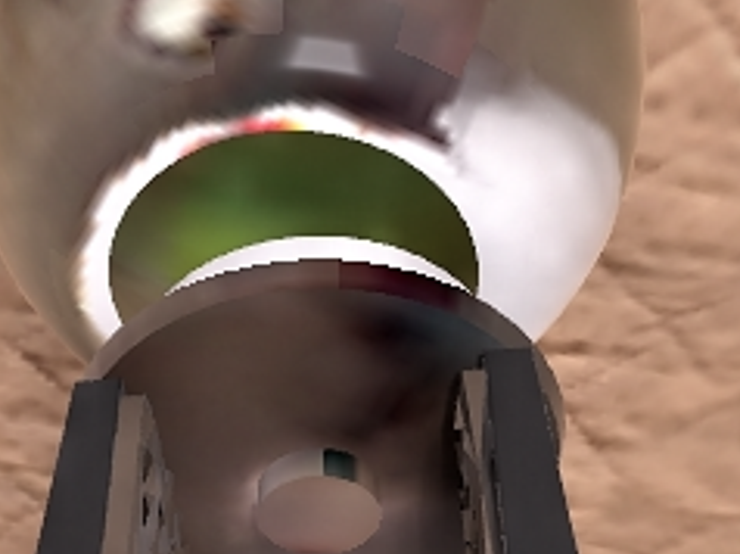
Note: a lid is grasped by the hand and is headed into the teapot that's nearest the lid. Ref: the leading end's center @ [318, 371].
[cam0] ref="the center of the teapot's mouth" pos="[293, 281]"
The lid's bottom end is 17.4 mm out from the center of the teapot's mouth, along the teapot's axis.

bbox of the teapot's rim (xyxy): [107, 128, 479, 415]
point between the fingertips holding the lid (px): [317, 471]
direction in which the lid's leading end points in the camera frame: [-0.02, -0.61, 0.79]
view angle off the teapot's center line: 40.3°
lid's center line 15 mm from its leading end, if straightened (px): [316, 487]
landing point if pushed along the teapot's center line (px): [321, 257]
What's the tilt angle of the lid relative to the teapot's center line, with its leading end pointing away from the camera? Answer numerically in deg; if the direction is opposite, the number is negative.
-3.3
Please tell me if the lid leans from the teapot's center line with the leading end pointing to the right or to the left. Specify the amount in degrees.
left, 1.1°
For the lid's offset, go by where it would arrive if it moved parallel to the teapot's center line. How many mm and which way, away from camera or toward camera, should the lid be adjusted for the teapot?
3.4 mm away from the camera.
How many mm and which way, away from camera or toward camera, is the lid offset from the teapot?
3.4 mm toward the camera.
